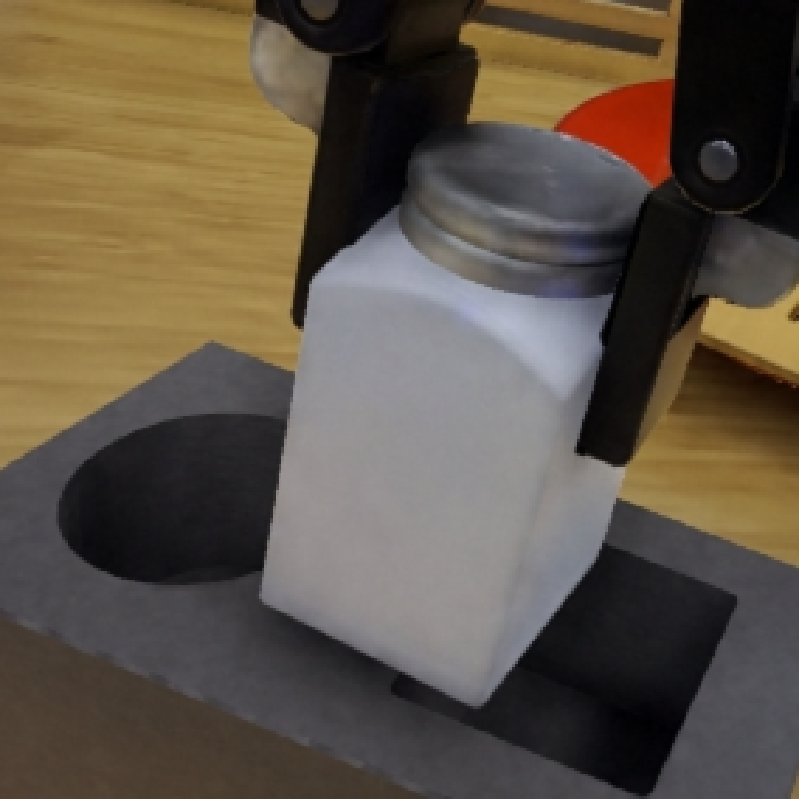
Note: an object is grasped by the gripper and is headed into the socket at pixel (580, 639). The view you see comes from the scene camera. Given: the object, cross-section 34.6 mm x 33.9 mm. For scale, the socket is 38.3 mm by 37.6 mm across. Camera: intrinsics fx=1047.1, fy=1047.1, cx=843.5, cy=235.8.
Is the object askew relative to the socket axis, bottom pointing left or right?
Left
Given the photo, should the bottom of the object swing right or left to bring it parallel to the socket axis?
Right
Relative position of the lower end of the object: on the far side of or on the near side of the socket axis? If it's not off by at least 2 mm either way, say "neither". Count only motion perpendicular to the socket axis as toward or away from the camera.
Far side
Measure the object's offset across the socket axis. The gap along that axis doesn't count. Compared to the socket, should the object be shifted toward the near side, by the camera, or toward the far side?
Toward the near side, 7 mm.
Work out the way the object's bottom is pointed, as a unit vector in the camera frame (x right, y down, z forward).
[-0.33, 0.87, 0.36]
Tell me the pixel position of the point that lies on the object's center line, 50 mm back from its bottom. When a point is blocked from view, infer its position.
[515, 285]
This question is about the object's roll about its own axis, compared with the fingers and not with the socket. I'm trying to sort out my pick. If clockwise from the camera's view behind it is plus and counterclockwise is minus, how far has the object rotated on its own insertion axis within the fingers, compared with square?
2°
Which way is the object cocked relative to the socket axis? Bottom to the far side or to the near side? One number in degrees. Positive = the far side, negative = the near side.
-3
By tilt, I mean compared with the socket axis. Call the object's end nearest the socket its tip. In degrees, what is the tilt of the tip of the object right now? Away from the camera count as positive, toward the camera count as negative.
-3°
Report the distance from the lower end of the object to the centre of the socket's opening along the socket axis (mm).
3 mm
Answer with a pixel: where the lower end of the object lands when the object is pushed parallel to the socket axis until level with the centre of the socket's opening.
[441, 590]
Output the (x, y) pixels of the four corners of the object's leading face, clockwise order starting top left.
[254, 602], [414, 471], [599, 558], [478, 714]
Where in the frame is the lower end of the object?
[442, 578]
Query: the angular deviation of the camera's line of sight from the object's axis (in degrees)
46°
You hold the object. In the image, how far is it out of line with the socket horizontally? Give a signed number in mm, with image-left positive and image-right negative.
+21 mm
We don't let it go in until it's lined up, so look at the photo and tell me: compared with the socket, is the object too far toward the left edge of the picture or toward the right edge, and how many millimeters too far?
Toward the left edge, 21 mm
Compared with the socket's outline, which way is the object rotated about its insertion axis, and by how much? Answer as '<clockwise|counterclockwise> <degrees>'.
clockwise 2
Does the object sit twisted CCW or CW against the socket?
It sits twisted 2° CW.
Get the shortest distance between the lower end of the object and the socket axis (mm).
22 mm
